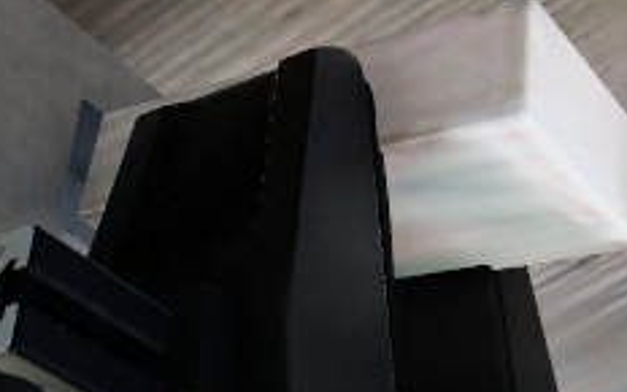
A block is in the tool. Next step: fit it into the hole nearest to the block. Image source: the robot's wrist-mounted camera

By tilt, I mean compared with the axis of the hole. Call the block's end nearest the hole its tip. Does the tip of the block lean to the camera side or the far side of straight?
It leans to the far side, by 4°.
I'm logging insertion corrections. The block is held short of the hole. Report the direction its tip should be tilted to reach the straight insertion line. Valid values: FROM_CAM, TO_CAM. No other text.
TO_CAM
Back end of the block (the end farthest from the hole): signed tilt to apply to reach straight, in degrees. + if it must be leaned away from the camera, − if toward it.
4°
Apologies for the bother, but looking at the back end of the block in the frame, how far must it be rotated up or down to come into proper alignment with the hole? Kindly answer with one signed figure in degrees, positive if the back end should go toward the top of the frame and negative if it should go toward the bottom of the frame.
+5°
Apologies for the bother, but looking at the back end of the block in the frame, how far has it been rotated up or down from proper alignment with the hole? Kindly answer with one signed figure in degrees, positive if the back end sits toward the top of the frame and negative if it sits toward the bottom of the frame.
-5°
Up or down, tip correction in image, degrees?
Down 5°
